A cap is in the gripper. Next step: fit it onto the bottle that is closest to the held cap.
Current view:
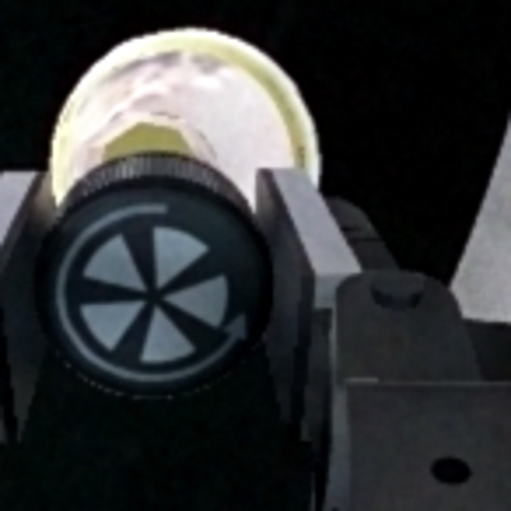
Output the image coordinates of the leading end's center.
(154, 254)

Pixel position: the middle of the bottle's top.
(141, 183)

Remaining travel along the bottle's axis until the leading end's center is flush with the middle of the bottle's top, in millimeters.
Unclear from nearly end-on: about 10 to 24 mm. A side view would help.

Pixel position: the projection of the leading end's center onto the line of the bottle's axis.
(116, 195)

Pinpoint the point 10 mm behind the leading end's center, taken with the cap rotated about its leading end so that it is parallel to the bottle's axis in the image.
(142, 268)

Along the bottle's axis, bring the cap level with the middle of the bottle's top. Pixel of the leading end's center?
(173, 233)

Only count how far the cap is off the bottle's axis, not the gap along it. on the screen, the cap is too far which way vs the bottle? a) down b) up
a

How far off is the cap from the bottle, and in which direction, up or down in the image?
8.6 mm down

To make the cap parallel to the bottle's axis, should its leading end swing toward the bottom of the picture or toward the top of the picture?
Down

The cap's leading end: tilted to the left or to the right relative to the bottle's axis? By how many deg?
9° left

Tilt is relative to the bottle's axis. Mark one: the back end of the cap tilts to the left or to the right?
right
